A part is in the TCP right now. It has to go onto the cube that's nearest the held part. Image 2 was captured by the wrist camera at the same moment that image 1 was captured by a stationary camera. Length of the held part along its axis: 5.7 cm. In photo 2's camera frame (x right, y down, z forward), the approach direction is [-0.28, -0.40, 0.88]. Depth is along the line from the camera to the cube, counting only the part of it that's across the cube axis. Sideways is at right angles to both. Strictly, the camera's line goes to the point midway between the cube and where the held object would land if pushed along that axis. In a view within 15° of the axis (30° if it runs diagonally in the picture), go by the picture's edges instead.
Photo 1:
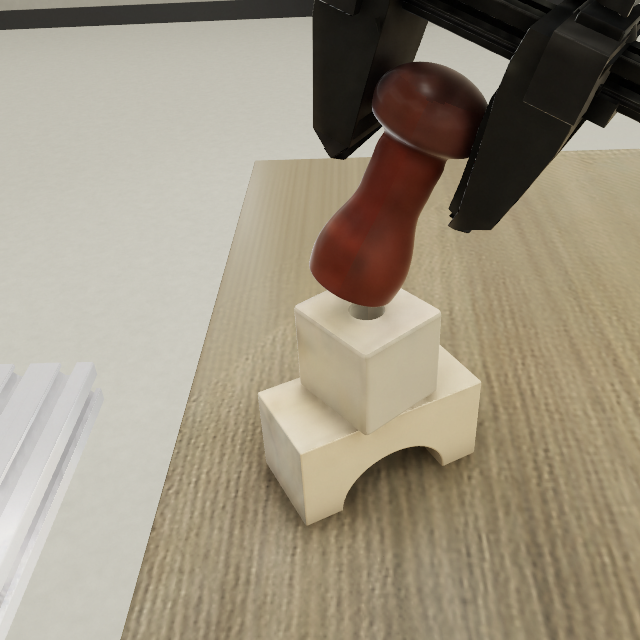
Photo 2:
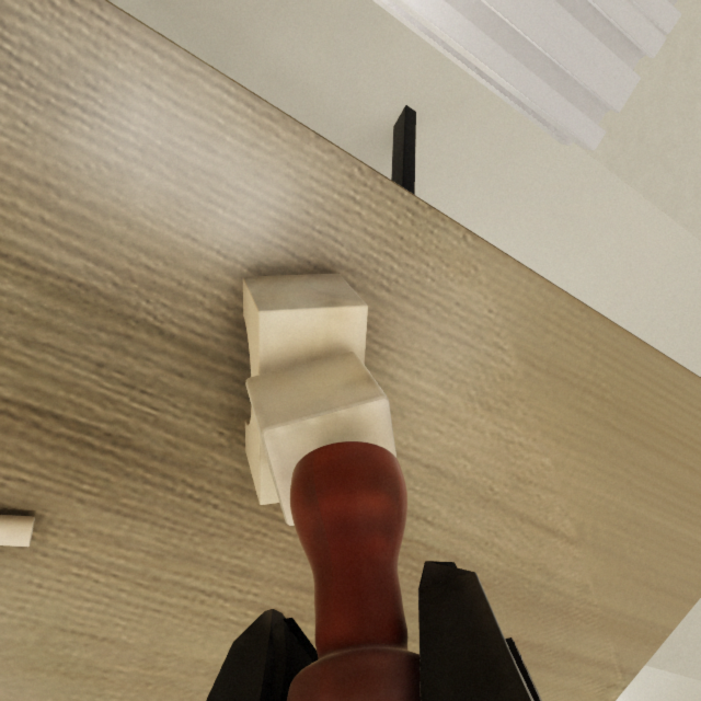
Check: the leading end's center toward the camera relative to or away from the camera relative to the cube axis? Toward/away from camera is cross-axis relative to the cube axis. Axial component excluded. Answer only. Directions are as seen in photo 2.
Toward

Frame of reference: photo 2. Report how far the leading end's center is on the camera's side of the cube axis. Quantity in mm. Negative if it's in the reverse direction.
5.4

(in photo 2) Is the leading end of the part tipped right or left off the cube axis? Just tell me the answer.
Right

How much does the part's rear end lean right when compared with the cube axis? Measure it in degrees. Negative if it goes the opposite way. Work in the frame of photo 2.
-17.5

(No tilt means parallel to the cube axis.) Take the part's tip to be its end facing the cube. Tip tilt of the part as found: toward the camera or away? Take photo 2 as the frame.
As found, the tip is tilted 17.1° toward the camera.

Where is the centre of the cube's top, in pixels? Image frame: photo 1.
(367, 307)

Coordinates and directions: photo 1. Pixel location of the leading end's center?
(350, 280)

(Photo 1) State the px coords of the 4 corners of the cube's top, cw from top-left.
(291, 304), (369, 268), (445, 310), (364, 355)

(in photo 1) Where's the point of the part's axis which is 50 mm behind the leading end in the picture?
(437, 100)

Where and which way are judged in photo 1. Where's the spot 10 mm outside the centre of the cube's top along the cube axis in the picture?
(367, 276)

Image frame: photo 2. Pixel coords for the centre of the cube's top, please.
(336, 465)

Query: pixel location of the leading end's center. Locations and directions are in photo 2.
(346, 471)

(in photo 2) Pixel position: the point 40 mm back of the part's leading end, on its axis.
(363, 662)

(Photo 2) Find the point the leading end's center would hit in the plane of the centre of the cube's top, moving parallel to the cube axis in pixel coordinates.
(333, 445)

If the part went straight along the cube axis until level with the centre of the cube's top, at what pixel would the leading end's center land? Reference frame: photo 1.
(351, 315)
